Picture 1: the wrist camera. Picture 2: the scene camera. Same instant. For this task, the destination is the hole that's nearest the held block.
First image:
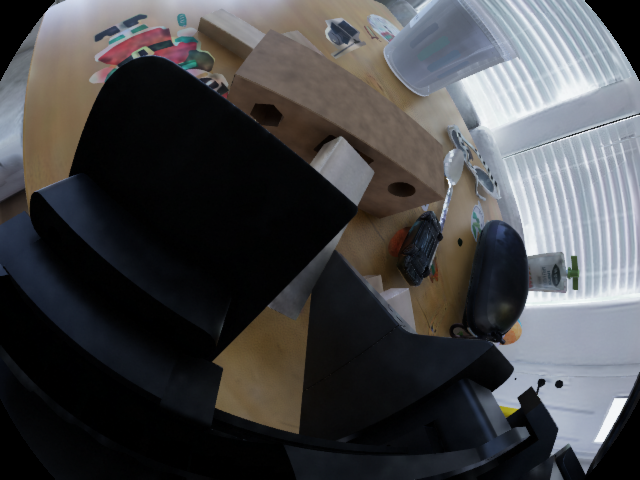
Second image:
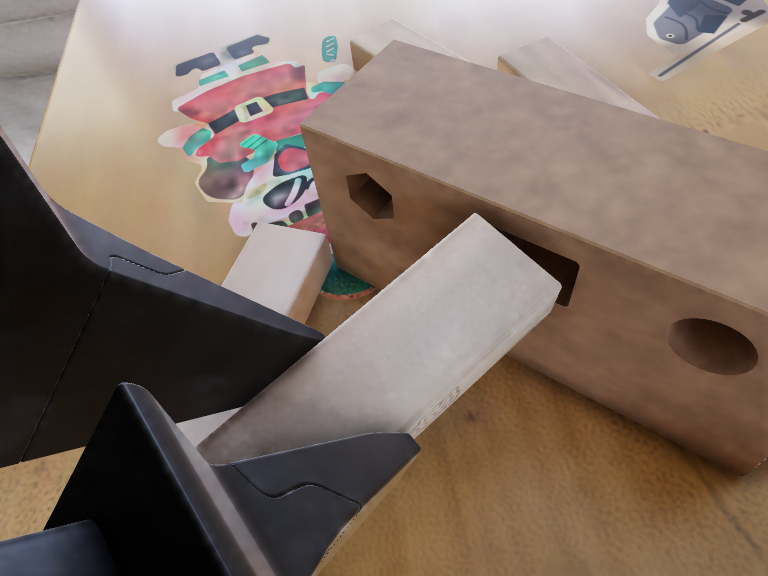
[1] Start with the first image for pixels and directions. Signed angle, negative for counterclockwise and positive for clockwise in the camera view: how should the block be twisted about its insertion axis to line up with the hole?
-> -8°

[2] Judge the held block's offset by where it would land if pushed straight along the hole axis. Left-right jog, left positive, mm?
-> 3.0 mm

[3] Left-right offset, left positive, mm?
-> -3.0 mm

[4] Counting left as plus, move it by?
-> 3.0 mm

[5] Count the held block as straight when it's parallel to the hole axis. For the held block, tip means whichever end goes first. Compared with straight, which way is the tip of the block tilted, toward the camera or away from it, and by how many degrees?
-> Away from the camera, 2°

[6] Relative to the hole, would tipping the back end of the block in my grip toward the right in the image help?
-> Yes

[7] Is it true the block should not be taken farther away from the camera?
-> No

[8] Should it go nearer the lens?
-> No

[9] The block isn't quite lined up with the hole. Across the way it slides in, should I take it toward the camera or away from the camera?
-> away
